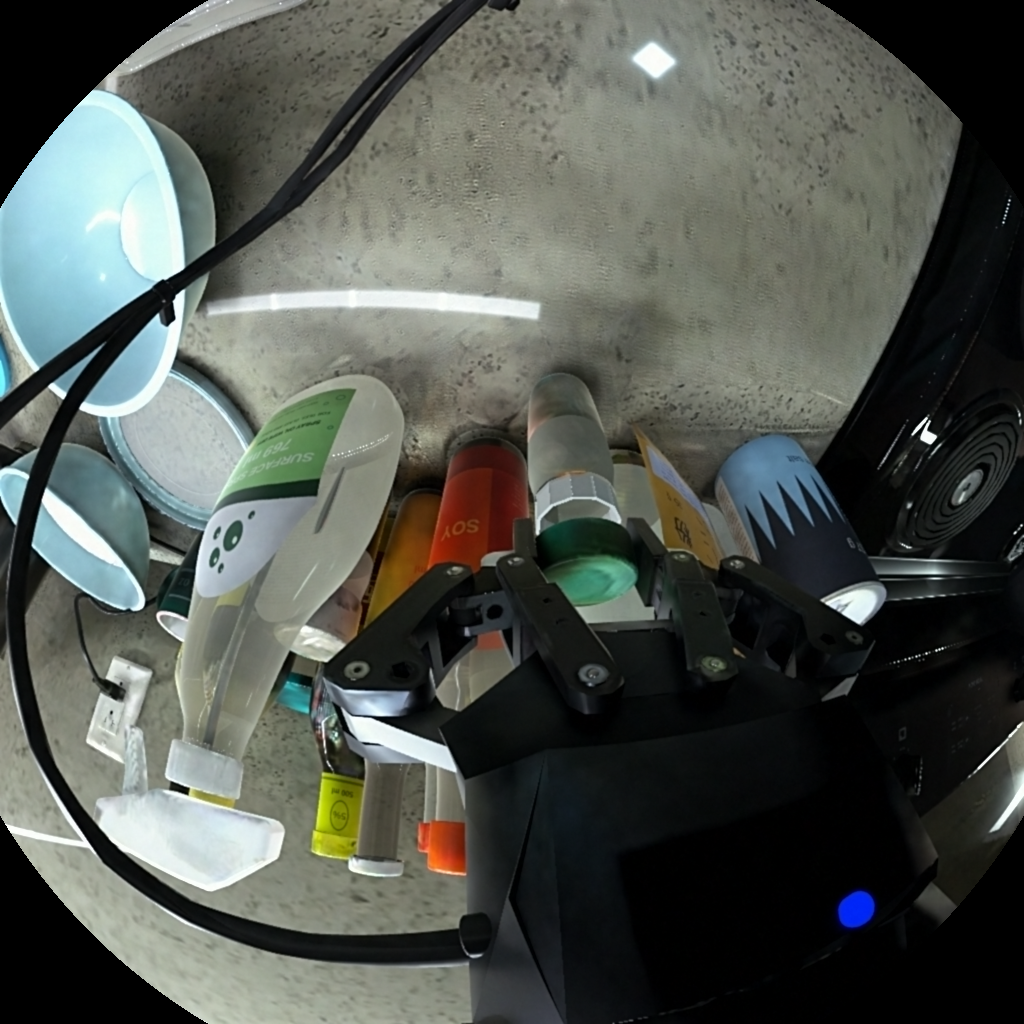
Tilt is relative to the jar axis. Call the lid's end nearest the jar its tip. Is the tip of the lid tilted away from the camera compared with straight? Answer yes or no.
no

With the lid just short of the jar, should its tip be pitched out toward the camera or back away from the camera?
Back away from the camera
